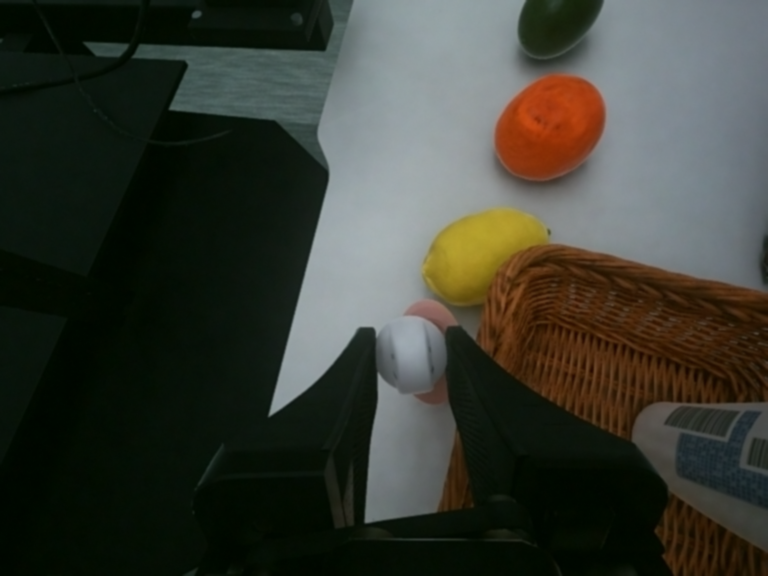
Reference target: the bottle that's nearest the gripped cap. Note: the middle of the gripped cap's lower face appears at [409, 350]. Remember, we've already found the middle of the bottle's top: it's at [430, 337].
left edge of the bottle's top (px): [407, 337]
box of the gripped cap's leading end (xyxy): [373, 315, 445, 385]
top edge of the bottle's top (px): [429, 314]
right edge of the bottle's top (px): [453, 336]
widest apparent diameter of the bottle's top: 46 px
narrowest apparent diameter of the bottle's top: 44 px
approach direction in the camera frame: [0.11, 0.28, 0.95]
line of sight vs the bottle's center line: 8 deg
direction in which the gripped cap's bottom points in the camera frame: [0.01, -0.09, 1.00]

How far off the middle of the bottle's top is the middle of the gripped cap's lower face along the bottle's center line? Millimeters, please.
Hard to tell when looking along the axis: about 2 to 17 mm. A side view would help.
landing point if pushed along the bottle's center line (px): [410, 352]
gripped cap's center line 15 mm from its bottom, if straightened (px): [408, 346]

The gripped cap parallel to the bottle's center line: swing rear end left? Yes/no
yes

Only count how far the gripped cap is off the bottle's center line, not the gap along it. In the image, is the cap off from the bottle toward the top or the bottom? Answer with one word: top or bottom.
bottom

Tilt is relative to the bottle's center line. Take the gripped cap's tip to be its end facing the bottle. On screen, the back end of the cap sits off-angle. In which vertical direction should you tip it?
Up
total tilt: 22 deg
